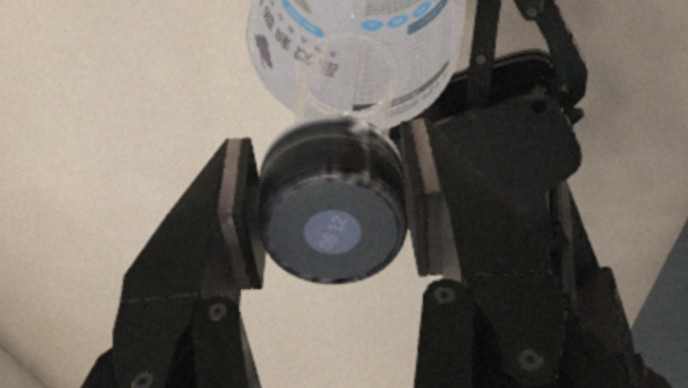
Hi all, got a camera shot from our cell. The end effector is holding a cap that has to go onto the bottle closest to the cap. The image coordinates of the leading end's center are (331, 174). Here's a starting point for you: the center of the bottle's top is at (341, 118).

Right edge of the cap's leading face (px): (402, 180)
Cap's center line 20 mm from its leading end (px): (333, 232)
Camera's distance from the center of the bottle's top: 18.8 cm
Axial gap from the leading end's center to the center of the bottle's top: 27.3 mm
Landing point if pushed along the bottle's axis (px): (342, 101)
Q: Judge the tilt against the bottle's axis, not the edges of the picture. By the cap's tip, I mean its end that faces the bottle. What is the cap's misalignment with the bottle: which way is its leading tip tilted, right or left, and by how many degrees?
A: Left, 6 degrees
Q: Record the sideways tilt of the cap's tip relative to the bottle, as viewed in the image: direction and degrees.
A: Left, 6°
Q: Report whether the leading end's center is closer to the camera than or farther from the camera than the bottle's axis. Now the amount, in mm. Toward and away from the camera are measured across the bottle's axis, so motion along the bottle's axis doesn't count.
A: Closer, 5.5 mm
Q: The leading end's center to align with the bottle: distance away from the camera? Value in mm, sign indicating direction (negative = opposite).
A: 5.5
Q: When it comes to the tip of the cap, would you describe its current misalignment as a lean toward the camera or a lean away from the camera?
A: Away
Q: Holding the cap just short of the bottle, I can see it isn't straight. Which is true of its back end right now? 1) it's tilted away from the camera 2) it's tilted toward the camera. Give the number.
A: 2
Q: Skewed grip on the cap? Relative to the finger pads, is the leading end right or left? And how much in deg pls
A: Left, 1 degree
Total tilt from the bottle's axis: 10 degrees
